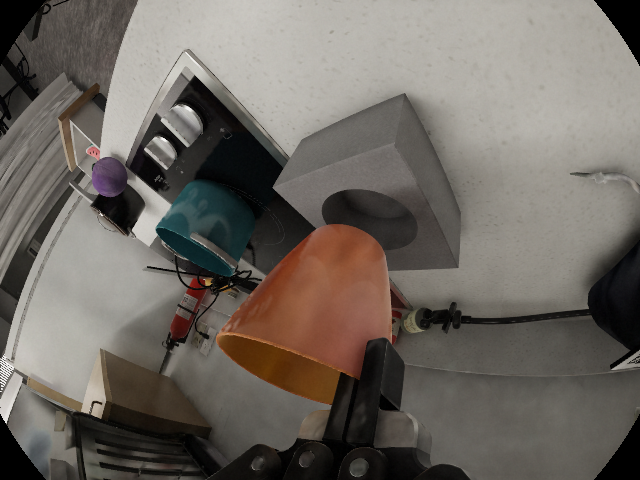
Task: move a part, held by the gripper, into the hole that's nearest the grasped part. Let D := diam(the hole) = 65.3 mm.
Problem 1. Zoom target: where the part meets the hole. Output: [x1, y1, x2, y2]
[210, 120, 530, 440]
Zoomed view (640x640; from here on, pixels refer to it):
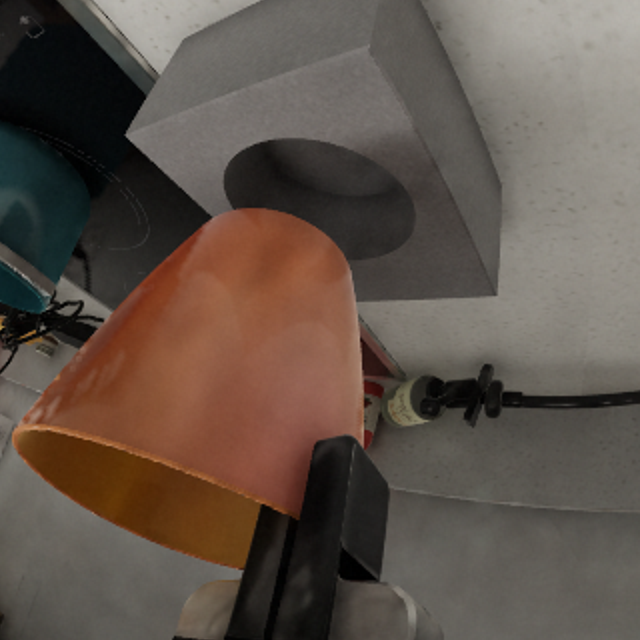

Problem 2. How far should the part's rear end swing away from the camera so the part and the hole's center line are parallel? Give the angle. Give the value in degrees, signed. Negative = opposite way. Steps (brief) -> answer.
If it were straight, the part would be seen about 65° from end-on
It's seen about 48° from end-on
Its rear end leans 65 - 48 = 17° closer to the camera, so its leading end points farther from the camera
So: +17
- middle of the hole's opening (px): (317, 207)
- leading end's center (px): (270, 271)
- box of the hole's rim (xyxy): [223, 138, 415, 260]
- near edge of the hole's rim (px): (337, 145)
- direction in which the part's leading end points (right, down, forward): [0.32, -0.65, 0.68]
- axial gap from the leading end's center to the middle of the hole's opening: 27.5 mm
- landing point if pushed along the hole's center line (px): (293, 199)
